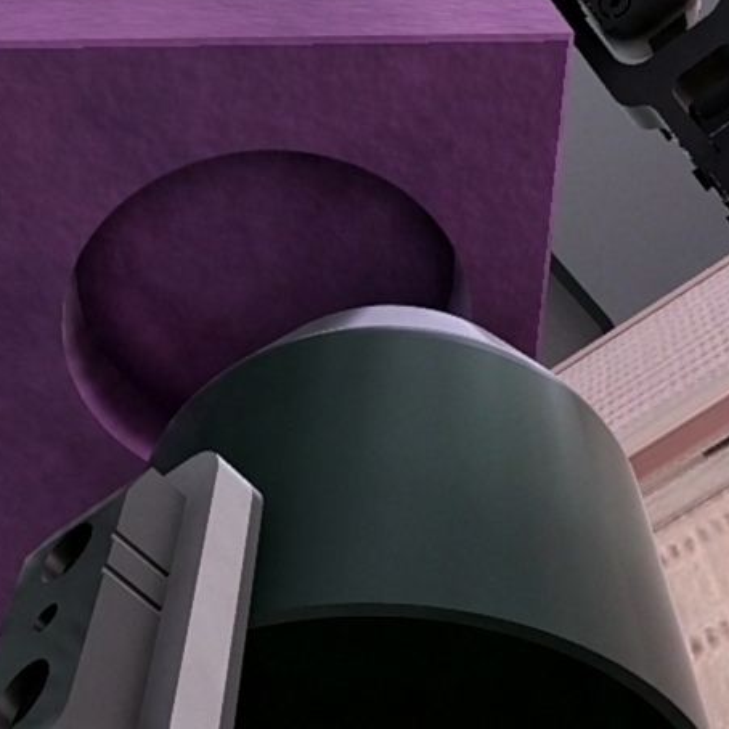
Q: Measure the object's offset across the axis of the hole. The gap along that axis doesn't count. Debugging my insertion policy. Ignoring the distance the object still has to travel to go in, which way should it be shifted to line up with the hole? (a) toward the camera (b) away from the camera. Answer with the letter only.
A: a

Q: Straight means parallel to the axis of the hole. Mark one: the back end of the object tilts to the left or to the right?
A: left

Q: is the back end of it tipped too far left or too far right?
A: left

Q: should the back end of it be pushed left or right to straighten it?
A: right

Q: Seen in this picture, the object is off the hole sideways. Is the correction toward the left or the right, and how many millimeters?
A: Toward the left, 18 mm

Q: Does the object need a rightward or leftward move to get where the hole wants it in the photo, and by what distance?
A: Leftward, 18 mm

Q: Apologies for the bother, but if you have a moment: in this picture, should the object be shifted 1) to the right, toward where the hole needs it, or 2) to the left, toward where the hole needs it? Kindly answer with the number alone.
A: 2
